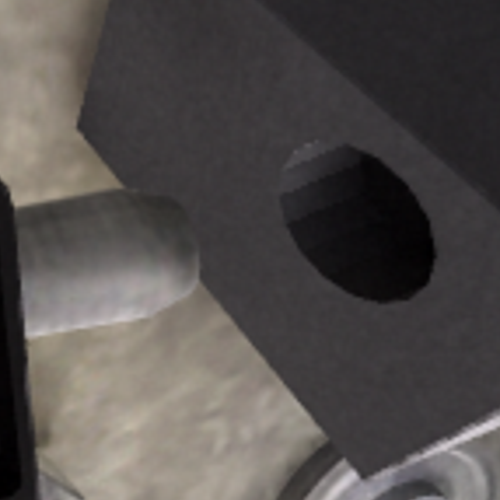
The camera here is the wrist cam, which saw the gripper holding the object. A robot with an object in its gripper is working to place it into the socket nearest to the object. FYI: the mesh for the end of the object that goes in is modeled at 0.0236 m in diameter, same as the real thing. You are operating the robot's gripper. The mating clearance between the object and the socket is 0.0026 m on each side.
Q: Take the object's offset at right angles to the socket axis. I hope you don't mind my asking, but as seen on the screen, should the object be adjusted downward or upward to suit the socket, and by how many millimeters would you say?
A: Downward, 7.8 mm
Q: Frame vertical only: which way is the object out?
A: Toward the top
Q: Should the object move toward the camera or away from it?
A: toward
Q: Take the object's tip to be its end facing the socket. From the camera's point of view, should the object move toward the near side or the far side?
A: Toward the near side.
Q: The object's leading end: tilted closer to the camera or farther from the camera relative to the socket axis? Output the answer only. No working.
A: Closer
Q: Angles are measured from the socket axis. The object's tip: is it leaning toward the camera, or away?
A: toward
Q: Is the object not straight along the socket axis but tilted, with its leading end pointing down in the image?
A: Yes
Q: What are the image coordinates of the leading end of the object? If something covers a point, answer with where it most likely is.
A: [174, 244]
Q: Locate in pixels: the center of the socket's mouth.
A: [349, 222]
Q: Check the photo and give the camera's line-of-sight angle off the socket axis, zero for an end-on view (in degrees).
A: 53.2
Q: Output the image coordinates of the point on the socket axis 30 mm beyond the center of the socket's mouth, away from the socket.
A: [186, 290]
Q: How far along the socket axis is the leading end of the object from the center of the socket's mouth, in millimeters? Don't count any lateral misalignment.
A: 24.2 mm
